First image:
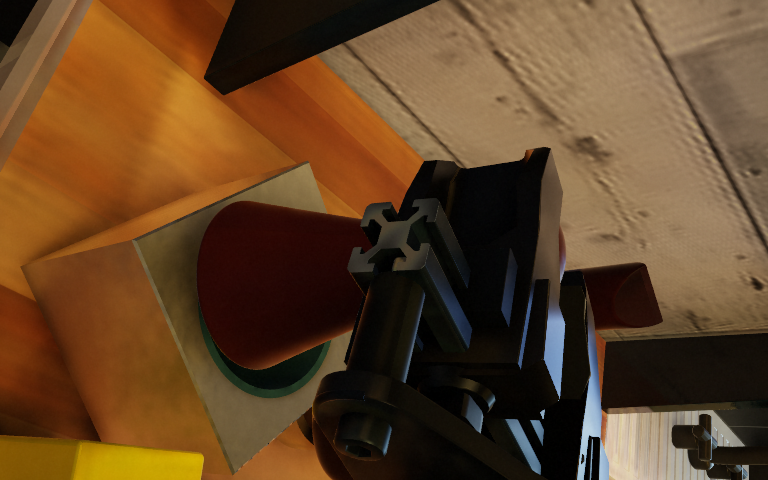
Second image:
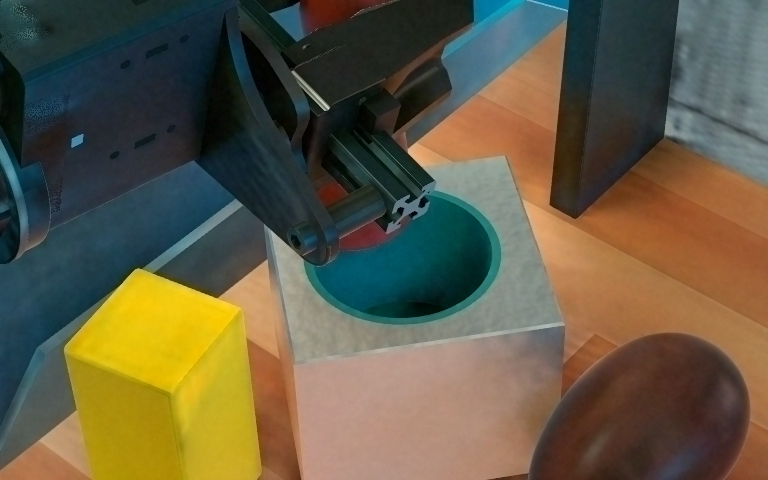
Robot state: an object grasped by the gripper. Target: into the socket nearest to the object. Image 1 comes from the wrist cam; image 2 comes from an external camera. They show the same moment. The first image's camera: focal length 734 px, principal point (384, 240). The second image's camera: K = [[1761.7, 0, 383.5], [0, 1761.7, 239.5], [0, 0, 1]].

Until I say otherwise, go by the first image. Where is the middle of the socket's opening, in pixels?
(272, 305)
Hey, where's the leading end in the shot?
(251, 284)
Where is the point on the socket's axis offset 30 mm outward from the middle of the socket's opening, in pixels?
(360, 294)
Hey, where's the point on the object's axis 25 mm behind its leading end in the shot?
(345, 272)
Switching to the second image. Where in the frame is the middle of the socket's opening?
(402, 253)
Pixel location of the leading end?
(333, 193)
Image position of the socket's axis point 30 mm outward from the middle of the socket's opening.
(399, 157)
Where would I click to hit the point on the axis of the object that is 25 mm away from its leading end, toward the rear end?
(349, 115)
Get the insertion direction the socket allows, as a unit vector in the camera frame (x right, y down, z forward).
[0.03, 0.72, 0.69]
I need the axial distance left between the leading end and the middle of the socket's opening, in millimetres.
12
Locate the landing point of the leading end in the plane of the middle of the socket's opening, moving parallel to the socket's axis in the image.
(335, 230)
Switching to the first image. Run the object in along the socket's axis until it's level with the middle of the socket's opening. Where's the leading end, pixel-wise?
(218, 289)
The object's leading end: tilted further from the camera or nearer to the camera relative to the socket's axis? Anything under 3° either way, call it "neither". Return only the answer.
Nearer
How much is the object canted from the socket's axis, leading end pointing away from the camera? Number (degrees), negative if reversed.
-11
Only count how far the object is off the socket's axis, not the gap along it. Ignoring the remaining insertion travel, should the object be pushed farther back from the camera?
Yes.
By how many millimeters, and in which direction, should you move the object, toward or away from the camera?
17 mm away from the camera
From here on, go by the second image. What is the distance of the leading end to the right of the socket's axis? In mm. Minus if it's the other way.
-16
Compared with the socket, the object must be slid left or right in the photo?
Right
